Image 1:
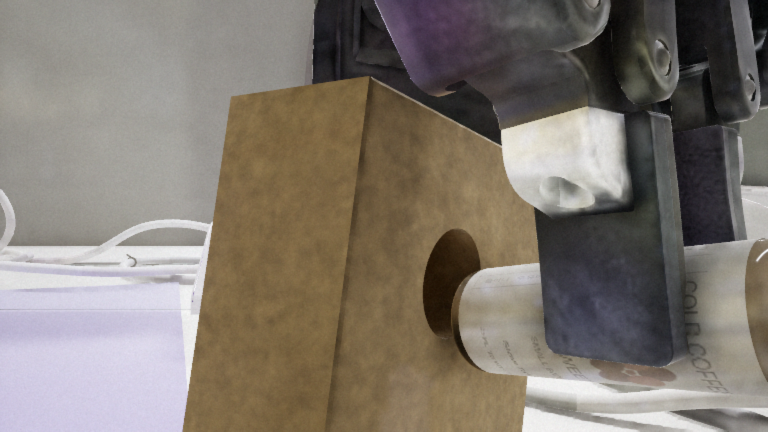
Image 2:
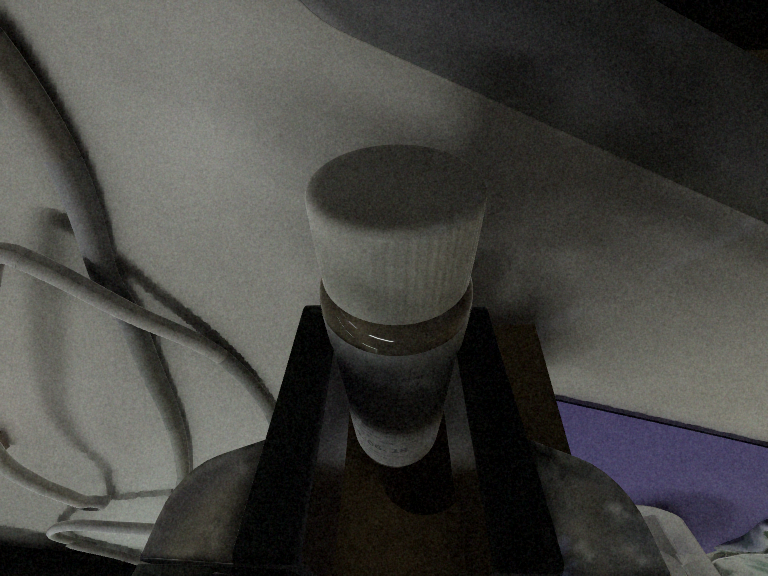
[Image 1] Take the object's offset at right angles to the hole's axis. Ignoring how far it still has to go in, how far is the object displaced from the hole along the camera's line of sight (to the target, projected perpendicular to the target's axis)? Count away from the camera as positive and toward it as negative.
+8.7 mm
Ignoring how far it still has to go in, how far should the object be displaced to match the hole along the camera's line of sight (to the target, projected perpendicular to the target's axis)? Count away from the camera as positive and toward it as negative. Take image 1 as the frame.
-8.7 mm
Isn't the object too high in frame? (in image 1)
No
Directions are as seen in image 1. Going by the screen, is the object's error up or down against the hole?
The error is down on the screen.
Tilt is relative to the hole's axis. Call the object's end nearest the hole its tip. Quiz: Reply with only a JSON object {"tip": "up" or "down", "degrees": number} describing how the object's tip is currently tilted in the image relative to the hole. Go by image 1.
{"tip": "down", "degrees": 9.1}
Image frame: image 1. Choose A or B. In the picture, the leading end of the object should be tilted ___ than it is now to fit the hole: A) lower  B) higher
B
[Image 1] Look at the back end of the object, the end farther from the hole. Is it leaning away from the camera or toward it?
Toward it
